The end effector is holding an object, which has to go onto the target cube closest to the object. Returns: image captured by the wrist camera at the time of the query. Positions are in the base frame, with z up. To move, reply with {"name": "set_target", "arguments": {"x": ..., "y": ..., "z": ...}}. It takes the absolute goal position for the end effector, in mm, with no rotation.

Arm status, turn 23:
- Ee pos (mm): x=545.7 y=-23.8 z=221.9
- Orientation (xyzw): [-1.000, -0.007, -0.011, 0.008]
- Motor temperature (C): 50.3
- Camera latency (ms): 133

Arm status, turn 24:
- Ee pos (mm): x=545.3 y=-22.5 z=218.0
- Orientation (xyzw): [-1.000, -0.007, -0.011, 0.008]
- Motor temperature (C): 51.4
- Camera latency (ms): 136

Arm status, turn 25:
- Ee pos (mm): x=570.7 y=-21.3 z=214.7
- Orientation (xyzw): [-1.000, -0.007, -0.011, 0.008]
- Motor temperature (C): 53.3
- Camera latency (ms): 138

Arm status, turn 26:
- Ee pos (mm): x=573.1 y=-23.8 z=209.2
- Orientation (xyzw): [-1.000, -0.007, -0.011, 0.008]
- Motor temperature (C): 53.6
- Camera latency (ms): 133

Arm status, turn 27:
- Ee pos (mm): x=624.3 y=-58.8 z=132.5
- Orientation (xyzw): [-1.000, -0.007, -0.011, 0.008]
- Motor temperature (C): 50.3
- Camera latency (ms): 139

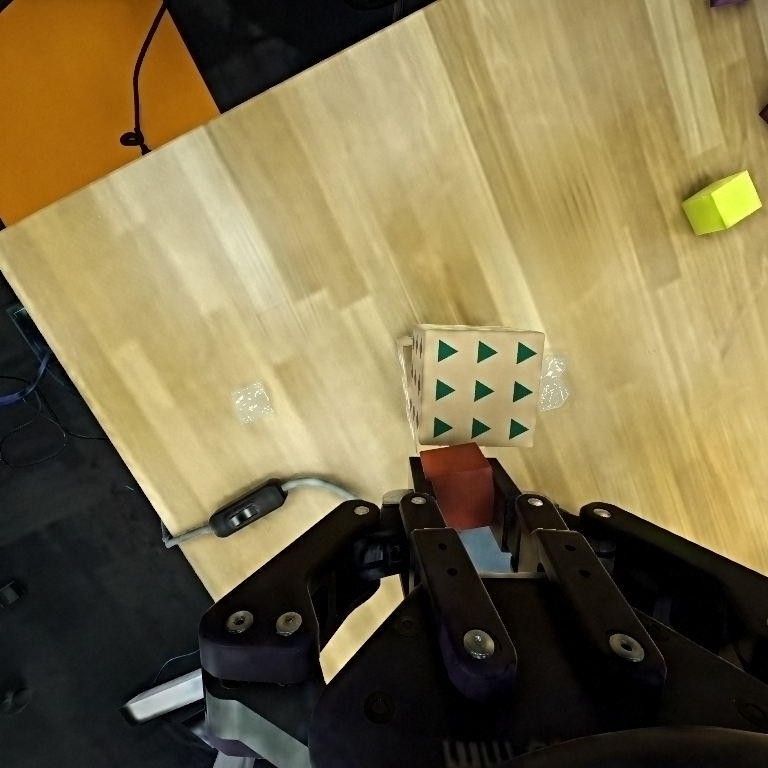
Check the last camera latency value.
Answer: 139 ms
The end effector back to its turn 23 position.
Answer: {"name": "set_target", "arguments": {"x": 545.7, "y": -23.8, "z": 221.9}}
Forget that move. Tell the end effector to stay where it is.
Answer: {"name": "set_target", "arguments": {"x": 624.3, "y": -58.8, "z": 132.5}}
